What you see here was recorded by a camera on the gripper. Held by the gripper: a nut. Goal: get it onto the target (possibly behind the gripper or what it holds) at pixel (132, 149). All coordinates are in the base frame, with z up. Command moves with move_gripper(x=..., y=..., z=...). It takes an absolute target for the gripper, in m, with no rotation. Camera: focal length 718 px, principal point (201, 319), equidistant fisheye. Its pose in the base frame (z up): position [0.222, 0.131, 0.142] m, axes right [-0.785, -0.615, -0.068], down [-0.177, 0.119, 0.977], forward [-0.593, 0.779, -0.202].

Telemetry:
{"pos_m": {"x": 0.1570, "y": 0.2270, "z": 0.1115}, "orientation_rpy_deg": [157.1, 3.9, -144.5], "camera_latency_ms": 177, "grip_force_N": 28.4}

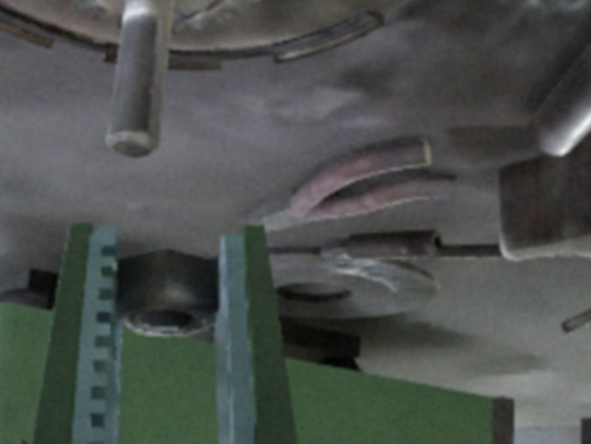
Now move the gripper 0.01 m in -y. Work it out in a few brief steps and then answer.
Now at {"x": 0.1570, "y": 0.2270, "z": 0.1115}
Move by {"x": 0.0000, "y": -0.0100, "z": 0.0000}
x: 0.1570 + 0.0000 = 0.1570
y: 0.2270 - 0.0100 = 0.2170
z: 0.1115 + 0.0000 = 0.1115
Answer: move_gripper(x=0.1570, y=0.2170, z=0.1115)

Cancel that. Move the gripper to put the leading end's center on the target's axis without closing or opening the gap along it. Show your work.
Now at {"x": 0.1570, "y": 0.2270, "z": 0.1115}
Move by {"x": 0.0077, "y": 0.0022, "z": 0.0000}
x: 0.1570 + 0.0077 = 0.1647
y: 0.2270 + 0.0022 = 0.2292
z: 0.1115 + 0.0000 = 0.1115
Answer: move_gripper(x=0.1647, y=0.2292, z=0.1115)

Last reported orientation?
[157.1, 3.9, -144.5]
